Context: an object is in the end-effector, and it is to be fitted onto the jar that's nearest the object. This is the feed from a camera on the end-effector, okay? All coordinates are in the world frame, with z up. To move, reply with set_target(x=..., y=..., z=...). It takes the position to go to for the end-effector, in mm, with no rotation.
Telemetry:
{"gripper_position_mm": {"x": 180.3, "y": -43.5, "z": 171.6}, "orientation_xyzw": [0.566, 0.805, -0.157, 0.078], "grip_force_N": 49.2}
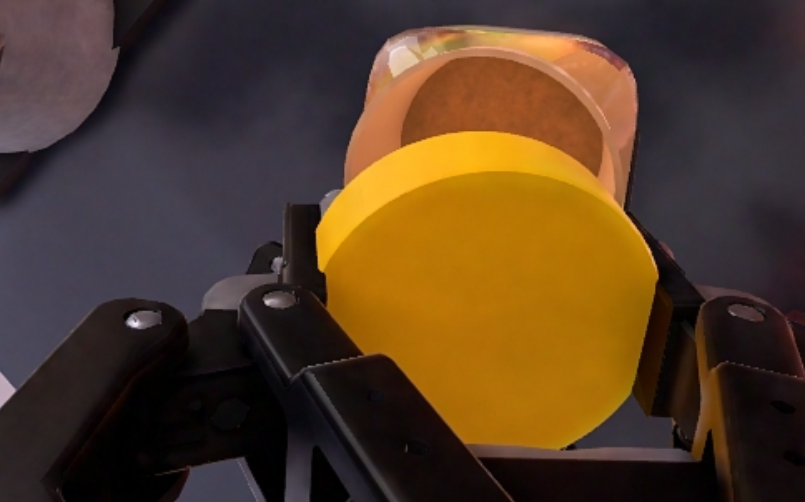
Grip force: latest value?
49.2 N
